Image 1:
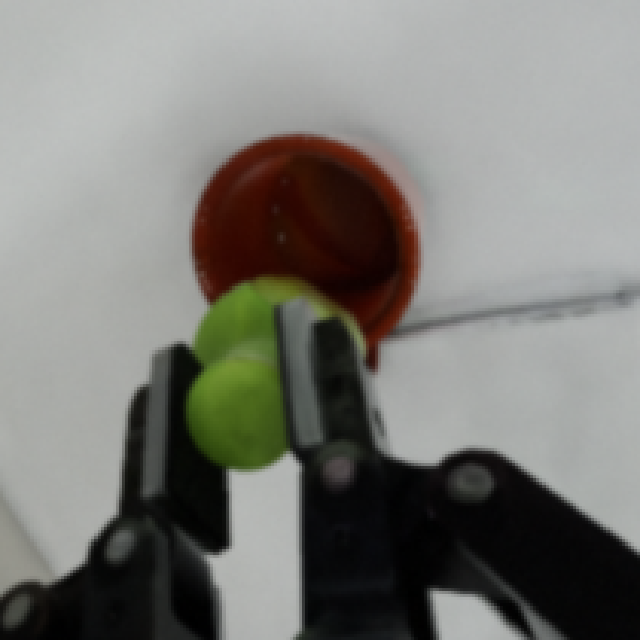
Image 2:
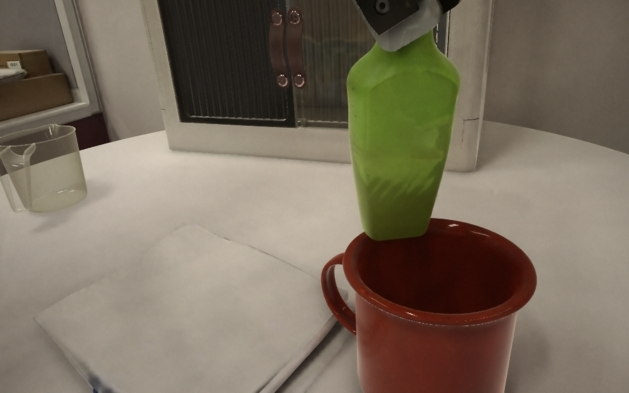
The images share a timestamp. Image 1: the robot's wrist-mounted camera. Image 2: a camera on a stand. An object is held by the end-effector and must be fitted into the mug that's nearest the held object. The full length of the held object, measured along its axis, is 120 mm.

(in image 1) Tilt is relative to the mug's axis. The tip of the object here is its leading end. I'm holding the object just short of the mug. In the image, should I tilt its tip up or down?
Up

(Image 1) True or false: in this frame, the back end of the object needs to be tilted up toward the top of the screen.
False

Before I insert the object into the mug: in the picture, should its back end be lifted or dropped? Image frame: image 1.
Dropped

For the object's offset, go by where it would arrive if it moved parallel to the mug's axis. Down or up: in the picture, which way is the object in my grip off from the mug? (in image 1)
down

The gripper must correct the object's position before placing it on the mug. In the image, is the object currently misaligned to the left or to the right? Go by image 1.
To the right

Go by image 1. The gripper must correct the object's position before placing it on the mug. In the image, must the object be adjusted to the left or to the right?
To the left

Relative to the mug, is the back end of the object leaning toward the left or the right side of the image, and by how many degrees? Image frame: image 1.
Toward the right side, 9 degrees
